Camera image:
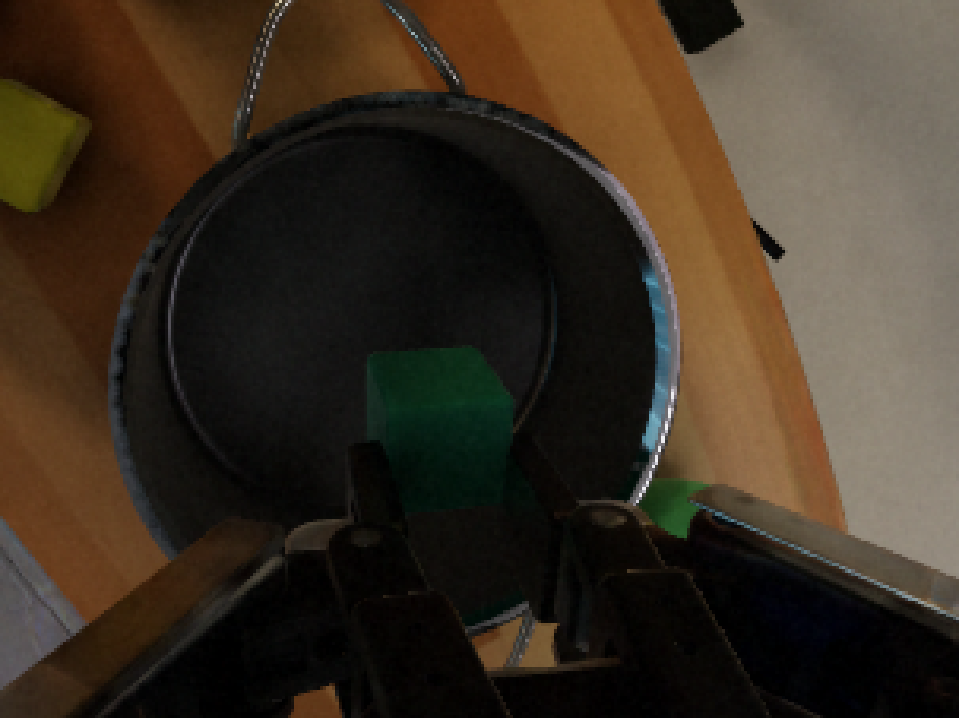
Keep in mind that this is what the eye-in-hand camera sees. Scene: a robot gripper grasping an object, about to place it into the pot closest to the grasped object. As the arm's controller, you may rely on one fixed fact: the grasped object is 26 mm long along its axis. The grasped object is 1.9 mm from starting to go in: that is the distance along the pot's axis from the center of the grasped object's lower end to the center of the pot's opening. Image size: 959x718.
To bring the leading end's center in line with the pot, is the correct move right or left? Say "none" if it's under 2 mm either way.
none
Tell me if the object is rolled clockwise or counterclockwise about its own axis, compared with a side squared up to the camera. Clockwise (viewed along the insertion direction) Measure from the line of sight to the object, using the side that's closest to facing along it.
Clockwise
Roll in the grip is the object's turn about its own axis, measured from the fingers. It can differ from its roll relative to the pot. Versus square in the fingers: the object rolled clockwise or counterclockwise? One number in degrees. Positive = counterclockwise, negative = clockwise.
0
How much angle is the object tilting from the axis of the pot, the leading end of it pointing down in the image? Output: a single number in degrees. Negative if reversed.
-8
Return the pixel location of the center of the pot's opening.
(415, 399)
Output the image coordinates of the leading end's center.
(421, 398)
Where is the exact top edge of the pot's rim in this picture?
(422, 107)
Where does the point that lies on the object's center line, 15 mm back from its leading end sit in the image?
(437, 432)
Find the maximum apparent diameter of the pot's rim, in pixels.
558
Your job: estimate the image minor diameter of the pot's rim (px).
515
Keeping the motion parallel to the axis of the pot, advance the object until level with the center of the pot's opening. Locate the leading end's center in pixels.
(418, 395)
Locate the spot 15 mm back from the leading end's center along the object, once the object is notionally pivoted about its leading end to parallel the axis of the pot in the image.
(439, 422)
